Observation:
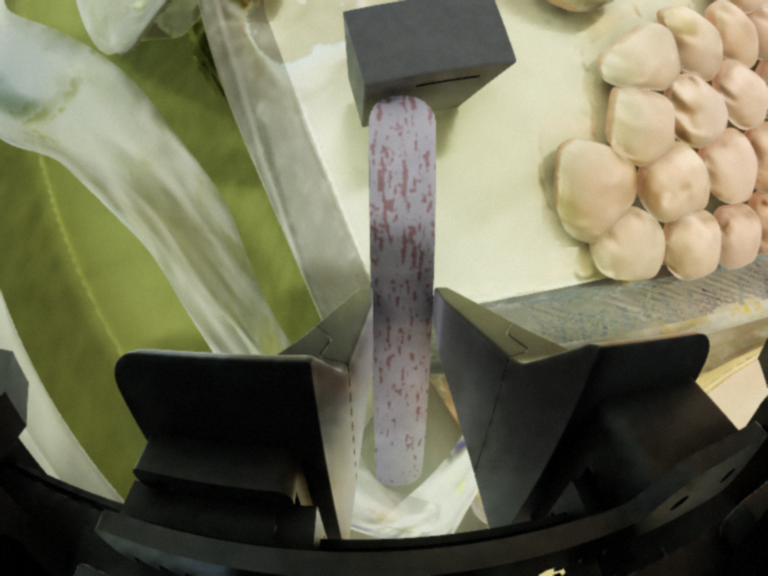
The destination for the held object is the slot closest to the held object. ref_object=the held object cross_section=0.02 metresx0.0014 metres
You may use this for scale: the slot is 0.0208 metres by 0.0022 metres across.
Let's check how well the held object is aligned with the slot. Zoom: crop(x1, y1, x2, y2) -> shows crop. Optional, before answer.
crop(280, 0, 550, 270)
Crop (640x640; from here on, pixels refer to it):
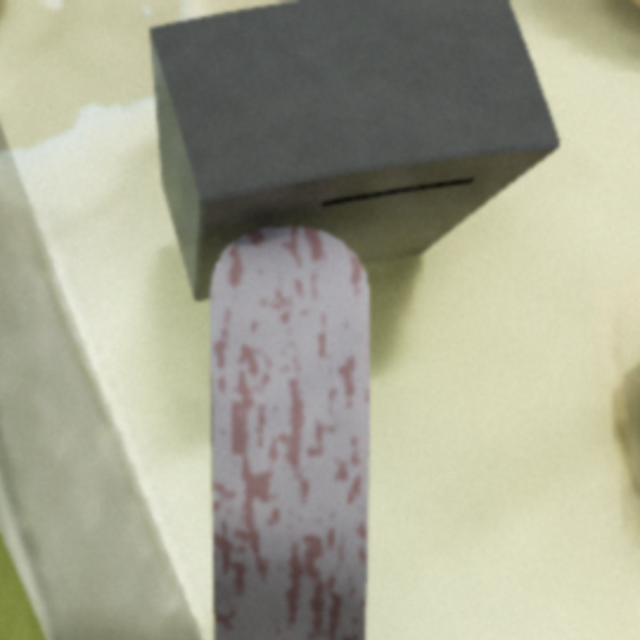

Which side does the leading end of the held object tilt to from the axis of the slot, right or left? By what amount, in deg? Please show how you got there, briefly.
Leading end at [290, 226]
50 mm back along its center line: [290, 615]
If it were straight, that would be at [387, 604]
The difference has a component of 94.8 px left
At about 7.65 px/mm, that's 94.8 / 7.65 = 12.4 mm
Its rear end leans asin(12.4 / 50) = 14° that way, so its leading end points right
=> right, 14 degrees

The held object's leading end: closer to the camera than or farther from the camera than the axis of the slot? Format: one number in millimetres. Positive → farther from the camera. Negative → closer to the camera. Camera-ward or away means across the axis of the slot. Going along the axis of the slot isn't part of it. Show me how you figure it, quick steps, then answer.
Leading end at [290, 226], slot at [399, 190]
Gap along the axis ≈ 2.2 mm
Pushed straight in, it lands at [285, 211]
Its miss has a component of 7.6 px closer to the camera
Scale that way ≈ 1.9 px/mm
Offset = 7.6 / 1.9 = 4.0 mm
=> -4.0

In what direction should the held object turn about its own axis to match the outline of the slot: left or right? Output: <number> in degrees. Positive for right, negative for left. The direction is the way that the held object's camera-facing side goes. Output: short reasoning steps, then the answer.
Across its leading end, its midline runs from [239, 225] to [340, 229]
Matched to the slot, that would run from [239, 226] to [340, 229]
So it's rolled about 2° right
=> -2

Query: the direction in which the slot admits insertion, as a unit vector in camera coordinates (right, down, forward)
[-0.26, -0.93, -0.28]

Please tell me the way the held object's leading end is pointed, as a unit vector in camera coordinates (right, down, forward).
[-0.01, -0.95, -0.30]
